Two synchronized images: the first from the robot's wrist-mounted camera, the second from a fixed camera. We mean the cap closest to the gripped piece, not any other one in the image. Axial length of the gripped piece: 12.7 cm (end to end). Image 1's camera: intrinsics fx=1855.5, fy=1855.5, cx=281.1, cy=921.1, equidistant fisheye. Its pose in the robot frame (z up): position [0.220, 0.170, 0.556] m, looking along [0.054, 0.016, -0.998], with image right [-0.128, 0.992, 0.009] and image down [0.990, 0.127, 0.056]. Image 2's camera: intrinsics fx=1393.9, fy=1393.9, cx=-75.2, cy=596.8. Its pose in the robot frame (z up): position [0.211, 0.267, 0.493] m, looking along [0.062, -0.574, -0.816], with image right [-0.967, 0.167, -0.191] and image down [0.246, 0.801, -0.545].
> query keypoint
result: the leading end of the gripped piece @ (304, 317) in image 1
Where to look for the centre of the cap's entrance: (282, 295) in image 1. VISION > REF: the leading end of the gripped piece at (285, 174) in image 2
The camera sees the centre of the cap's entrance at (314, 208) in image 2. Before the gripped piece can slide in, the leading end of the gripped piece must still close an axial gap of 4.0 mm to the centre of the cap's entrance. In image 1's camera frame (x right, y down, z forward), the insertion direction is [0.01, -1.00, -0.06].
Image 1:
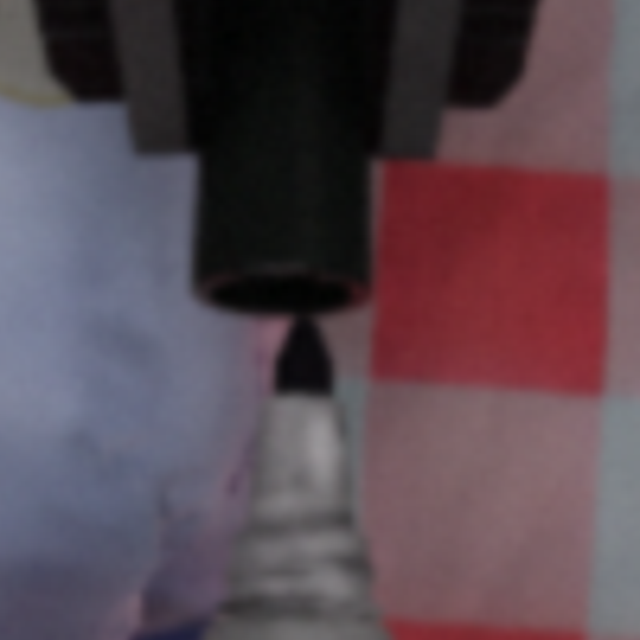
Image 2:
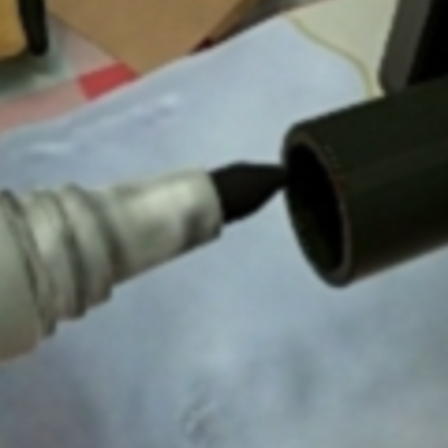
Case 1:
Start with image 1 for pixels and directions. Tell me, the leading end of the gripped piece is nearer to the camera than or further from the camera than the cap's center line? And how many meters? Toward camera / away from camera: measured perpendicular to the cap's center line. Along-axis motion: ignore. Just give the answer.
0.0072 m nearer
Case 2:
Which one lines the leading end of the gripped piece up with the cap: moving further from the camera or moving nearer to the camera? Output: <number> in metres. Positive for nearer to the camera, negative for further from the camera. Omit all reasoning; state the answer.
-0.0072
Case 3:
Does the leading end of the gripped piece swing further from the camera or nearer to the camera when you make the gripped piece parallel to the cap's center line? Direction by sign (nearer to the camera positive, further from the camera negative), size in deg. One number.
1
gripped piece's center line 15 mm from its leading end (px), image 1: (301, 489)
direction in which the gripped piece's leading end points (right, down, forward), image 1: [0.02, -1.00, -0.05]
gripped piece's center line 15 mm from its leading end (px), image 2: (131, 228)
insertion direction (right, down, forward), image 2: [0.94, -0.34, 0.00]
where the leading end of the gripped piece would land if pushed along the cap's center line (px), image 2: (326, 159)
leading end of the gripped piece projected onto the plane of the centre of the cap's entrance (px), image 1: (304, 272)
